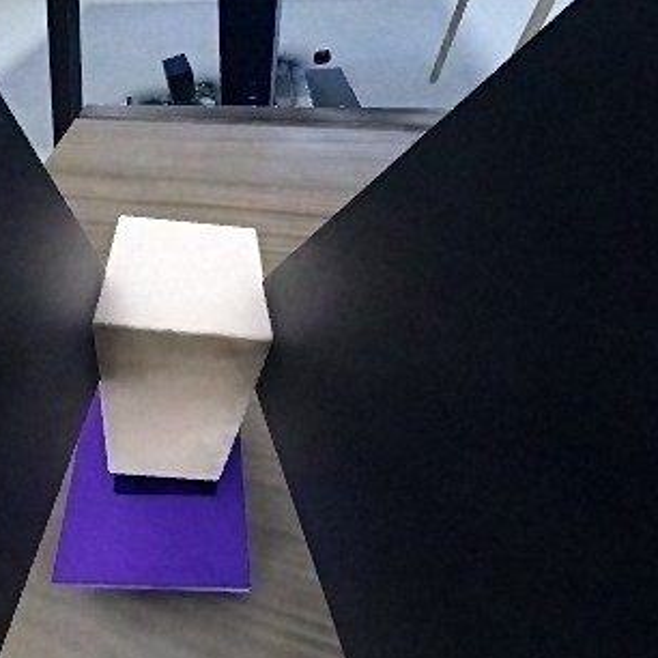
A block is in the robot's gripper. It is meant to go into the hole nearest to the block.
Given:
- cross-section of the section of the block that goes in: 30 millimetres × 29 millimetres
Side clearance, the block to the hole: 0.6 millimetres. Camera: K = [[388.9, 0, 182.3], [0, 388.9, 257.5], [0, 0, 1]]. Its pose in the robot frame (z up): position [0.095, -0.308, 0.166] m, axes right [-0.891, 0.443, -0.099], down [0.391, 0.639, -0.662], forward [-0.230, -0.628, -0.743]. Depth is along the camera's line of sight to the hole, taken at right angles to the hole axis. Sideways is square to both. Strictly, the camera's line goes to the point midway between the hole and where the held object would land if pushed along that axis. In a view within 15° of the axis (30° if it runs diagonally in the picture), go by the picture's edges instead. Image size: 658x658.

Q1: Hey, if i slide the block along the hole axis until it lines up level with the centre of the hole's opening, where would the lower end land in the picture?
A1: [174, 440]
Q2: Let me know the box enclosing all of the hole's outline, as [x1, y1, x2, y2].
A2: [112, 393, 217, 495]
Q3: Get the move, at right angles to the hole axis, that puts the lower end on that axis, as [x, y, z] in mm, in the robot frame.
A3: [2.1, -1.1, 0.0]
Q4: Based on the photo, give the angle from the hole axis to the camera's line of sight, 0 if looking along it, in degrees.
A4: 18
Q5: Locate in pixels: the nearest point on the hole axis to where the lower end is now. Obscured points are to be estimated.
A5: [160, 424]
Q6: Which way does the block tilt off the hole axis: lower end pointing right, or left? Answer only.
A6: Left
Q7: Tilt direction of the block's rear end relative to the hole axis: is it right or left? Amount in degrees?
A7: 13° right
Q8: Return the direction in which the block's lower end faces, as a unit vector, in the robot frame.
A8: [0.22, 0.01, -0.97]
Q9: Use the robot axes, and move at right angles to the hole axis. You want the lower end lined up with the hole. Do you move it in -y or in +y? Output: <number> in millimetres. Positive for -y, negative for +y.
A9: 1.1
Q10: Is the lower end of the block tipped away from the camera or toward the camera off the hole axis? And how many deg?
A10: 1° toward
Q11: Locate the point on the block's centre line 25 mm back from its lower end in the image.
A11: [175, 378]
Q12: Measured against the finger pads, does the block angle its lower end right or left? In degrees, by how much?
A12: 2° left
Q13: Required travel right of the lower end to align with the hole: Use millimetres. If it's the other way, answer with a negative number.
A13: -2.1
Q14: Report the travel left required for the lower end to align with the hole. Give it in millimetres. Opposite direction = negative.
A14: 2.1
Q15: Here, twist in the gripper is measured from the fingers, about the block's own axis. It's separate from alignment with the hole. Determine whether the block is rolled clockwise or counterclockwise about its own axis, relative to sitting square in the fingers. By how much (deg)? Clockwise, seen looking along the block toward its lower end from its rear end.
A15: 2° clockwise
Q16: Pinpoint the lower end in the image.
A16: [168, 424]
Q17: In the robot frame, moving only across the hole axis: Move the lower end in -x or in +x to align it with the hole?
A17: +x
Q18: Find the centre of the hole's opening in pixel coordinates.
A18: [166, 440]
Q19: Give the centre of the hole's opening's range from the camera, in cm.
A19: 13.7 cm
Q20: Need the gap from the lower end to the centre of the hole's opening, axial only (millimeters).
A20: 15.1
